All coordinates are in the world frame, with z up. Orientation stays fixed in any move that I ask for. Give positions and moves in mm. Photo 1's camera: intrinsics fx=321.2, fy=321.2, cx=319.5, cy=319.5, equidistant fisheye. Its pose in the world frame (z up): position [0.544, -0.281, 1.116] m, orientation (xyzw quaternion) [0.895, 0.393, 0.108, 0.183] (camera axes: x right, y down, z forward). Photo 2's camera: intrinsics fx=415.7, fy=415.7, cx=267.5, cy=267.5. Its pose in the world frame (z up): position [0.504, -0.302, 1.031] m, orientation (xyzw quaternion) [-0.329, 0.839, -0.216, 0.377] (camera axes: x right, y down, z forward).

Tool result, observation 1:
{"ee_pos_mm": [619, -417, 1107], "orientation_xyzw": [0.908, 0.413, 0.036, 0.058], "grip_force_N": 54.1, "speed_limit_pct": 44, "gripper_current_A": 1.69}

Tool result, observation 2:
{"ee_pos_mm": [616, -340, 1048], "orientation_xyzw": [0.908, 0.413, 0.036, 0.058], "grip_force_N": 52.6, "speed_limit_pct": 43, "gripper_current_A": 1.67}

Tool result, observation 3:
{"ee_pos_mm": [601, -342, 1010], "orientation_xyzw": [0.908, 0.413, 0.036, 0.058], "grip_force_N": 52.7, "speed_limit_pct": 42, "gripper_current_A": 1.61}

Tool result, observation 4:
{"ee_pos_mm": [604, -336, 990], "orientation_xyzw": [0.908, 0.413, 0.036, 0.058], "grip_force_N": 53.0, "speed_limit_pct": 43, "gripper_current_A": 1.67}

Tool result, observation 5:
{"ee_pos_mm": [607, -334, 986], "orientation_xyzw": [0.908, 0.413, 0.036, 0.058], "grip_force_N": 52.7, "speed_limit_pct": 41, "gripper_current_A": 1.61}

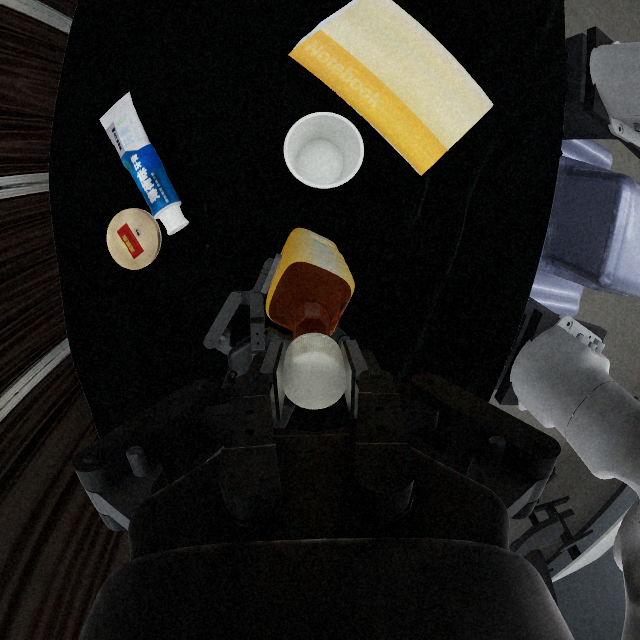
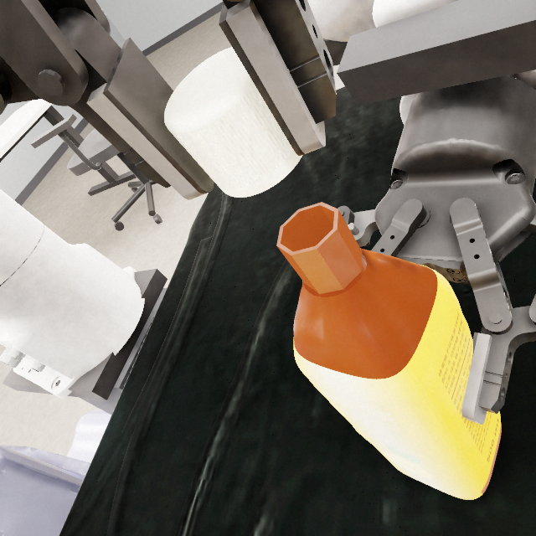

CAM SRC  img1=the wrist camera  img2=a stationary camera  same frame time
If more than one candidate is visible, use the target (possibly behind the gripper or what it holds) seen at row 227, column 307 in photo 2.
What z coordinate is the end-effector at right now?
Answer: 986 mm

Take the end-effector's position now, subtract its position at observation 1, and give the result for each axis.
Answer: [-12, 83, -121]

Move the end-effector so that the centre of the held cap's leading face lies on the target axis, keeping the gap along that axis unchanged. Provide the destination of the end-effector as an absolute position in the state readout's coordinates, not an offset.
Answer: [607, -334, 986]

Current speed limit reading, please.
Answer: 41%
